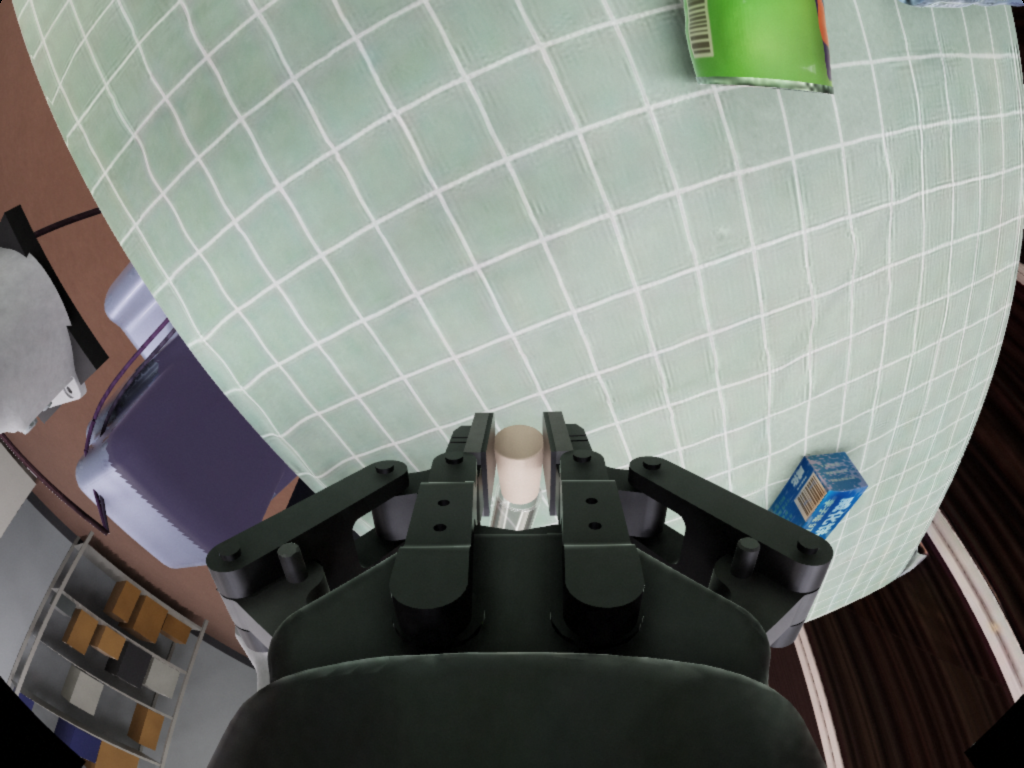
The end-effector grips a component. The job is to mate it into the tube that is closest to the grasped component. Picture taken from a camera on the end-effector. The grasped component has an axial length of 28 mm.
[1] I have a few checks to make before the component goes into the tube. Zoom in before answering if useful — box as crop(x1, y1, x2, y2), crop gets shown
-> crop(450, 430, 560, 540)
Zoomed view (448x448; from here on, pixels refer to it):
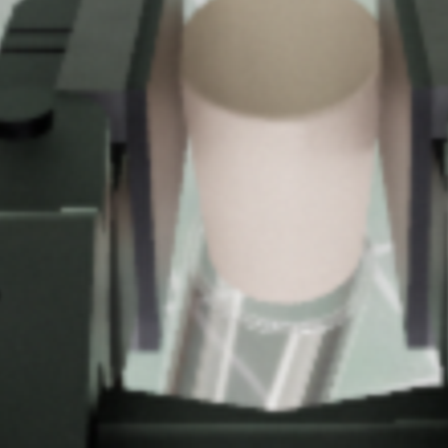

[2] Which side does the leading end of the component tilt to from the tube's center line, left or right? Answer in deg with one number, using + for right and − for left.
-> 10

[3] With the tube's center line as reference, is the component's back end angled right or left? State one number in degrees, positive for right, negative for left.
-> -10

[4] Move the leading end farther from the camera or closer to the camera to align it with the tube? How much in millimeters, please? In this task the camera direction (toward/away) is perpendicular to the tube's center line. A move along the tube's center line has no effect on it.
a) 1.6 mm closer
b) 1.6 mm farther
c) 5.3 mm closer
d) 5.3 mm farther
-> b

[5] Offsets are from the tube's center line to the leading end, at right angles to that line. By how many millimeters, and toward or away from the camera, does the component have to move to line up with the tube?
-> 1.6 mm away from the camera.

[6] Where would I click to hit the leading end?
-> (285, 246)

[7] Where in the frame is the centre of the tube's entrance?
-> (282, 252)

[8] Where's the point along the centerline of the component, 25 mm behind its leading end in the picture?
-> (281, 67)

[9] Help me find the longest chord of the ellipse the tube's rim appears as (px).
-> 168 px

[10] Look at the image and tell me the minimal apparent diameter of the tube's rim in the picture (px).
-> 128 px

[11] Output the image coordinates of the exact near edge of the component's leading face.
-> (270, 306)

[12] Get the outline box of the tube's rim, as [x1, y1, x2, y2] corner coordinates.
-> [198, 187, 365, 319]

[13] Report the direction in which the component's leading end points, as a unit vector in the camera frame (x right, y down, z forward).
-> [0.03, 0.81, 0.59]

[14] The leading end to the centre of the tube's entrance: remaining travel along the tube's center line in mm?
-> 3.0 mm

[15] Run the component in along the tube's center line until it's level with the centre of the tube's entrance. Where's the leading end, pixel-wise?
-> (281, 264)
